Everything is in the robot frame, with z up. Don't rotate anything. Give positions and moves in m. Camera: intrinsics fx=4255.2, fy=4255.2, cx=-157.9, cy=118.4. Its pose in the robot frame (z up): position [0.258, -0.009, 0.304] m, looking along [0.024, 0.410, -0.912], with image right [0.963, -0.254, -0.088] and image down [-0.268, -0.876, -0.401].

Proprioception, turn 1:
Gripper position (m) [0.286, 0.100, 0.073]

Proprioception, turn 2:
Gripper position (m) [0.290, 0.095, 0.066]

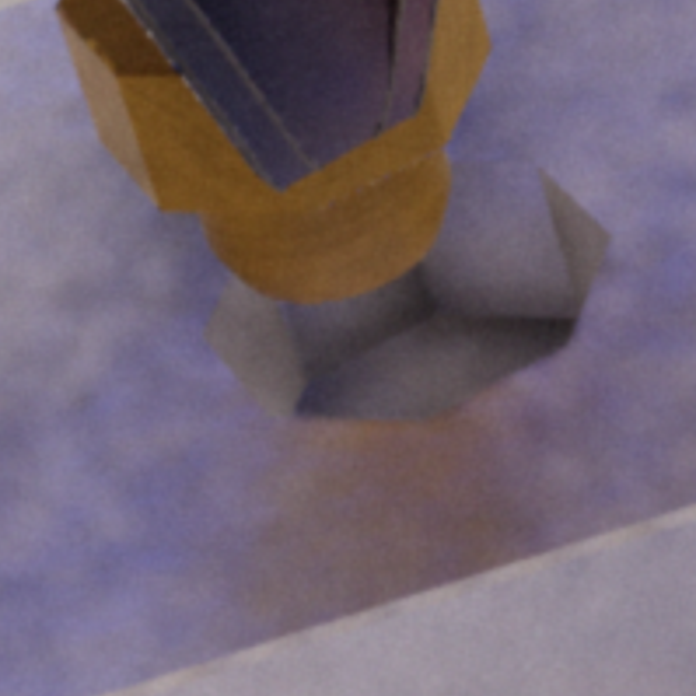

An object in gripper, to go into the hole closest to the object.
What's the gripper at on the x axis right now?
0.290 m

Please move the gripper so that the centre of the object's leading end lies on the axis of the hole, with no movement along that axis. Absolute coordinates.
[0.292, 0.089, 0.070]
